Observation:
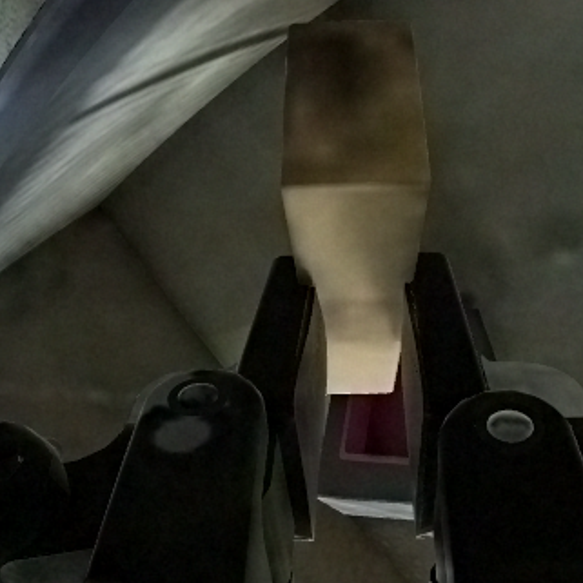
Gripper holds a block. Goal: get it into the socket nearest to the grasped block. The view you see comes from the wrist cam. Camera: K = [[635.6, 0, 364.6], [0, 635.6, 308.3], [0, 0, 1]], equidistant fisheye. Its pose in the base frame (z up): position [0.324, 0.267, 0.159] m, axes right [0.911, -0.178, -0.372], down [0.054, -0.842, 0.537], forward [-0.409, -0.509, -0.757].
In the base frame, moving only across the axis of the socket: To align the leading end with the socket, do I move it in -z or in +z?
+z
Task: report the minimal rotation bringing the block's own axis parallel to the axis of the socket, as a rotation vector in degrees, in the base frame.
[-2, -8, 15]
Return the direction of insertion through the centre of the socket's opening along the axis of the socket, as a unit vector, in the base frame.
[-0.05, -0.87, -0.48]
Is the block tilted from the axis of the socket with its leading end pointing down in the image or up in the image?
Up
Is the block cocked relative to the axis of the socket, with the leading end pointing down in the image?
No
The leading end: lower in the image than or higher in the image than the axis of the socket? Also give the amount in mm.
Higher, 6.1 mm
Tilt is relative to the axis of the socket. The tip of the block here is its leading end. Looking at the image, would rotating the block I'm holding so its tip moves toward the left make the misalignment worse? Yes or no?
Yes
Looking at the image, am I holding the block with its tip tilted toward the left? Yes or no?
Yes
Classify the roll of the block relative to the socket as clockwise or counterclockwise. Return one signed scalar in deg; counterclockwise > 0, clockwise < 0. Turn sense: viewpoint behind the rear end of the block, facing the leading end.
+9.5
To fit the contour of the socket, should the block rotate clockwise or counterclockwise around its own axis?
Clockwise
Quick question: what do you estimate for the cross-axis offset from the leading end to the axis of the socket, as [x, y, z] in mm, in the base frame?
[1.6, -2.9, 5.1]
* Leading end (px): (354, 339)
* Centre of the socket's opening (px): (384, 403)
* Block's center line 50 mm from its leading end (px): (344, 214)
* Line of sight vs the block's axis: 21.0°
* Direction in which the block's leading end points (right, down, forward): [0.01, 0.40, 0.92]
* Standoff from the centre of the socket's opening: 23.5 mm
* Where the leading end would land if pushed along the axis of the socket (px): (384, 380)
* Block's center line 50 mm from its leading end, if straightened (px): (254, 195)
